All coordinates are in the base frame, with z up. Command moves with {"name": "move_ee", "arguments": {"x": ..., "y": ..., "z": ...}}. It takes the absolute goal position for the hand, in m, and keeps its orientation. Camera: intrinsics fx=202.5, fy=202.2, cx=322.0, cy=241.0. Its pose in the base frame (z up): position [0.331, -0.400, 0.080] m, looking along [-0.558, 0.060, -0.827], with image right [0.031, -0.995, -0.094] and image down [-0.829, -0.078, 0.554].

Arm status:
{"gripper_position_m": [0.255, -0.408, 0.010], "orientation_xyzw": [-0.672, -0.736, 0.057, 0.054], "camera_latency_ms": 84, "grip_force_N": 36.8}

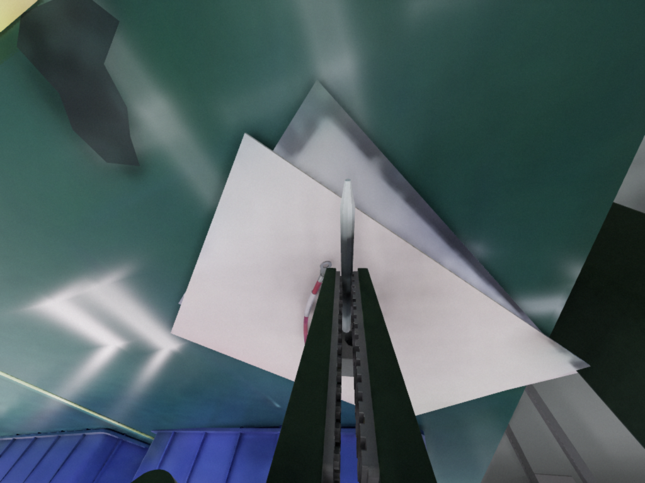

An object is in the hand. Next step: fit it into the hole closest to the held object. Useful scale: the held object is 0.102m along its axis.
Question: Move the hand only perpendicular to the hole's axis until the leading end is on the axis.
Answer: {"name": "move_ee", "arguments": {"x": 0.255, "y": -0.413, "z": 0.011}}

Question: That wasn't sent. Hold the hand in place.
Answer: {"name": "move_ee", "arguments": {"x": 0.255, "y": -0.408, "z": 0.010}}
